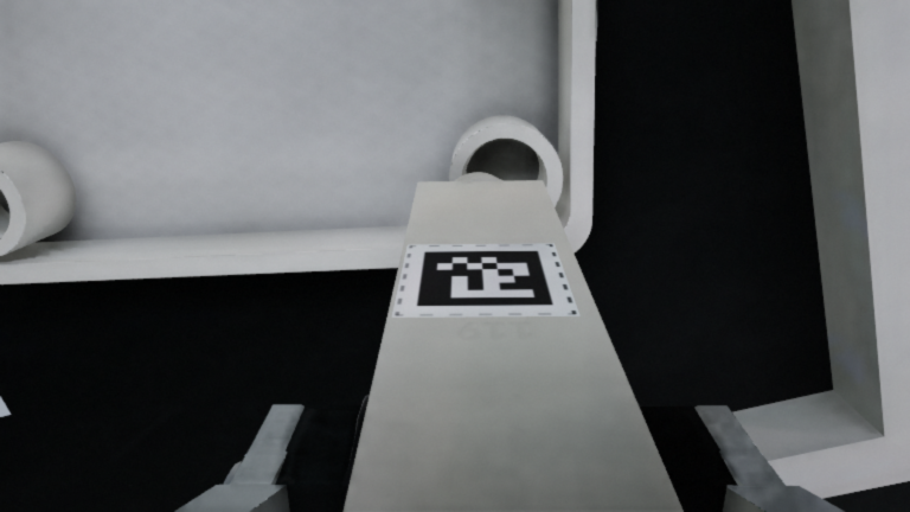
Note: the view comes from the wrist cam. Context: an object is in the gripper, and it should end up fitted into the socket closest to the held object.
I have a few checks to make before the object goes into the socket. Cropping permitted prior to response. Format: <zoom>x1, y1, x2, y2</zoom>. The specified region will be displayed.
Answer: <zoom>380, 130, 630, 380</zoom>
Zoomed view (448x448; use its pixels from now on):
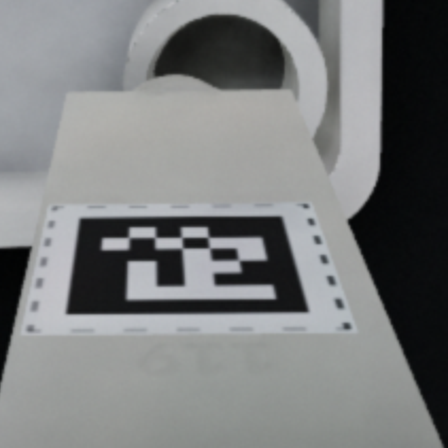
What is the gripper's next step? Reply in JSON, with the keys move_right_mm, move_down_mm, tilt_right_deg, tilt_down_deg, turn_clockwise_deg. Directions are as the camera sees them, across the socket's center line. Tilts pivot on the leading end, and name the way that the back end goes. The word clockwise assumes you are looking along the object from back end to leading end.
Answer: {"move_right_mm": 7.5, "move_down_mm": -6.6, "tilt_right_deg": -1, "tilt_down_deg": -6, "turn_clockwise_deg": 0}
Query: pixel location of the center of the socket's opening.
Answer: (221, 90)
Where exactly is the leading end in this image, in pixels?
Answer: (174, 133)
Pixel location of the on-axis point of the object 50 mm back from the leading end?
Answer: (184, 272)
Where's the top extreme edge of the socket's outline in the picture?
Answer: (223, 13)
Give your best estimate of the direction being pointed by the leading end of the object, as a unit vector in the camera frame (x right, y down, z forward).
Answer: [0.01, -0.40, 0.91]
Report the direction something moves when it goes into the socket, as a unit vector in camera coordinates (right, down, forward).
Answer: [0.03, -0.31, 0.95]
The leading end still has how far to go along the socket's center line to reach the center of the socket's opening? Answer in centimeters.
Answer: Can't tell exactly from nearly end-on: roughly 0.00 to 1.00 cm. A look from the side would help.
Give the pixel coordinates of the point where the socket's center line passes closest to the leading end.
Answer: (222, 93)
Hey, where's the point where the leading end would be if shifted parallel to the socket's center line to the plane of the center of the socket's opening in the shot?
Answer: (174, 130)
